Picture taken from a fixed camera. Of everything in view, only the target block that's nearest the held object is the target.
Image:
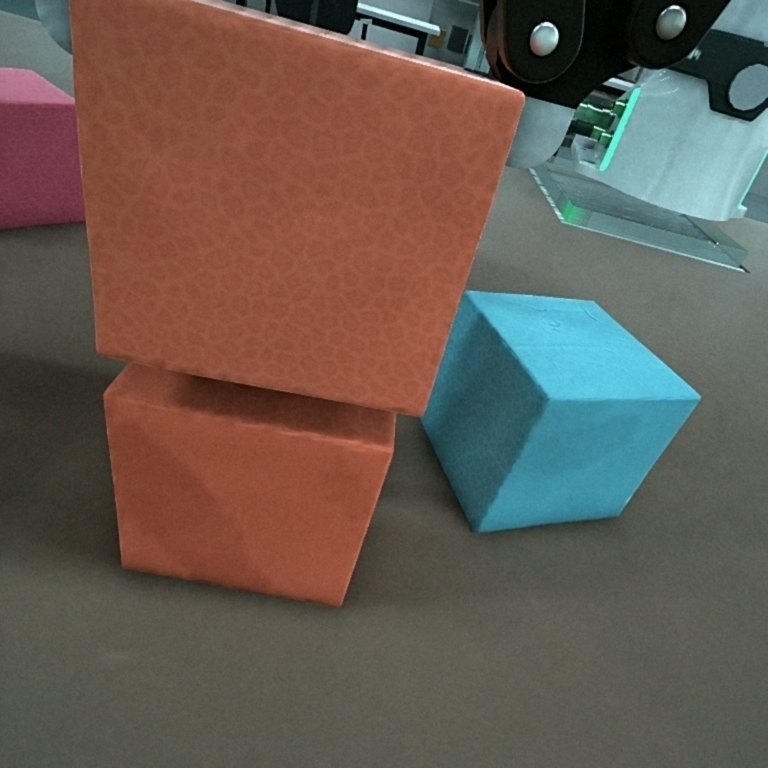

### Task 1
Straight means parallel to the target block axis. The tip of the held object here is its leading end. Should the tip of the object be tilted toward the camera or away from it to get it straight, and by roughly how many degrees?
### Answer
Away from the camera, 3°
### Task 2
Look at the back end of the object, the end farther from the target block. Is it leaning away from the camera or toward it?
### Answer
Away
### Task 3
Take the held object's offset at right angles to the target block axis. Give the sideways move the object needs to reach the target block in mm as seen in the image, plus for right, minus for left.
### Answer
+1 mm
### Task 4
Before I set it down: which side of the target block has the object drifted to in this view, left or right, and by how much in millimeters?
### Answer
Left, 1 millimeter
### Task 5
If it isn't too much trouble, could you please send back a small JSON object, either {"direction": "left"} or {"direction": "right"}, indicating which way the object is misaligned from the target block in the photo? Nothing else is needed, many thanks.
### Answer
{"direction": "left"}
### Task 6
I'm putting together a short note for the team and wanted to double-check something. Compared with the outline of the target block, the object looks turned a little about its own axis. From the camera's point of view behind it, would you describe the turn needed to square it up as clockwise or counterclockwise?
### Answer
Clockwise
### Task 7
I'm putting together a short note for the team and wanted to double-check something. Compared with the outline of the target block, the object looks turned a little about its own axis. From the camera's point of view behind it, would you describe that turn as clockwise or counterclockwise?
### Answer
Counterclockwise
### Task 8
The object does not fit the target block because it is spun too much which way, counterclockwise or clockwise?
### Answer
counterclockwise
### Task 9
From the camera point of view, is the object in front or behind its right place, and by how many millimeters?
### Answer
In front, 5 mm
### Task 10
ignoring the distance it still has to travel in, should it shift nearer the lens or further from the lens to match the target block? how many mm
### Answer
further from the lens, 5 mm
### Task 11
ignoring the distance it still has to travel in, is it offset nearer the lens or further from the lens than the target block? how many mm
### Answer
nearer the lens, 5 mm
